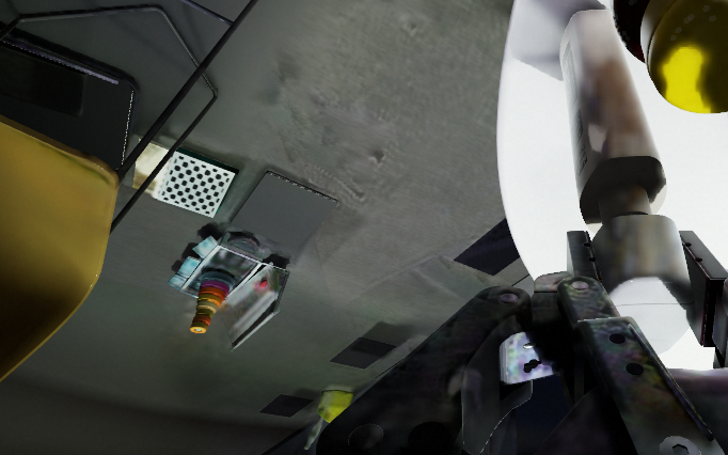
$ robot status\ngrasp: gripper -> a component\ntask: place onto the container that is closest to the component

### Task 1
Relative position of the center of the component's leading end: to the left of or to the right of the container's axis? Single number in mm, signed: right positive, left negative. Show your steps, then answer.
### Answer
Leading end at [631, 260], container at [629, 226]
Gap along the axis ≈ 14.9 mm
Pushed straight on, it lands at [624, 224]
Its miss has a component of 4.6 px left
Scale that way ≈ 2.9 px/mm
Offset = 4.6 / 2.9 = 1.6 mm
=> -1.6
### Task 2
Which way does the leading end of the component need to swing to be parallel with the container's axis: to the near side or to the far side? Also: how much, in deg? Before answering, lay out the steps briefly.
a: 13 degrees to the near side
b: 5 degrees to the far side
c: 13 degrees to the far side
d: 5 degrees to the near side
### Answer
If it were straight, the component would be seen about 59° from end-on
It's seen about 54° from end-on
Its tail end leans 59 - 54 = 5° to the near side, so its leading end points to the far side
=> d
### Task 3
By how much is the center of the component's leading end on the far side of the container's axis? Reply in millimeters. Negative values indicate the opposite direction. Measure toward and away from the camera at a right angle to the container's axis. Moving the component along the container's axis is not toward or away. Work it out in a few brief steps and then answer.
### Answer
Leading end at [631, 260], container at [629, 226]
Gap along the axis ≈ 14.9 mm
Pushed straight on, it lands at [624, 224]
Its miss has a component of 3.4 px to the near side
Scale that way ≈ 1.62 px/mm
Offset = 3.4 / 1.62 = 2.1 mm
=> -2.1
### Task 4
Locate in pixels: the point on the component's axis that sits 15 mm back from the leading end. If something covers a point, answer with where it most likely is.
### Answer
[639, 299]
